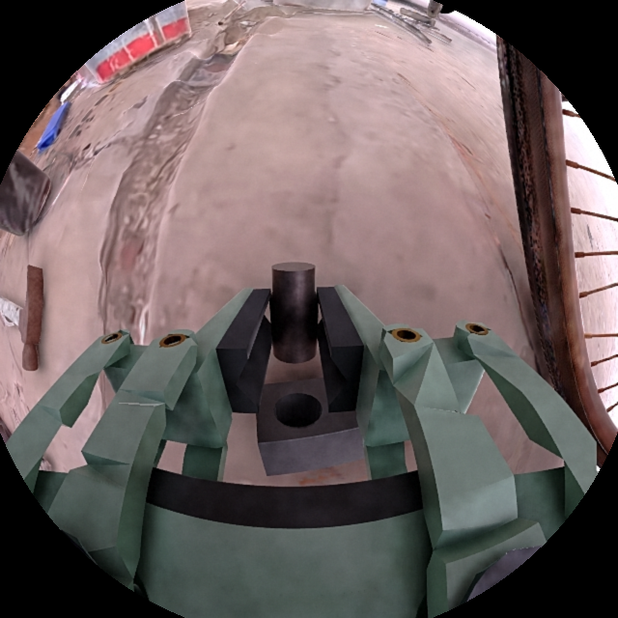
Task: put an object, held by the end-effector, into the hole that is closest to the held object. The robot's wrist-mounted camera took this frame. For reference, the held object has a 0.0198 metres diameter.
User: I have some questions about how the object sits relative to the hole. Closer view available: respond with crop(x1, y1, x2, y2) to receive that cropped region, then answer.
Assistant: crop(150, 240, 430, 520)
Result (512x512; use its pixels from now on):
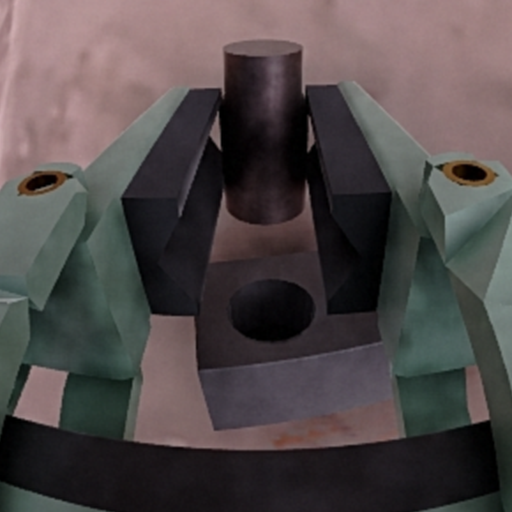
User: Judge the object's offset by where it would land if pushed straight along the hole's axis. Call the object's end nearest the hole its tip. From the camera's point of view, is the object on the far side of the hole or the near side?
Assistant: The far side
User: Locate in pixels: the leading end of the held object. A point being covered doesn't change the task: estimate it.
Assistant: (265, 201)
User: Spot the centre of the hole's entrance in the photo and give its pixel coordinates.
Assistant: (270, 308)
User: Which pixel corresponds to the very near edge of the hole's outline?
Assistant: (272, 341)
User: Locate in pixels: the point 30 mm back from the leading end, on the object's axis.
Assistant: (263, 83)
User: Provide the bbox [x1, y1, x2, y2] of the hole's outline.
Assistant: [226, 279, 315, 341]
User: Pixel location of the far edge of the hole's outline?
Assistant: (269, 279)
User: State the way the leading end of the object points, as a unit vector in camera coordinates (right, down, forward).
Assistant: [-0.01, 0.92, 0.38]
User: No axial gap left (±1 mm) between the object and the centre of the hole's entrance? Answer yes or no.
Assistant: No
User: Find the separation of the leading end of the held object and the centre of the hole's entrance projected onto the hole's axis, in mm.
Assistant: 27 mm
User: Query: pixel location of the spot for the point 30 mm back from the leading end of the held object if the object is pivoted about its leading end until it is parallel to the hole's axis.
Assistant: (262, 82)
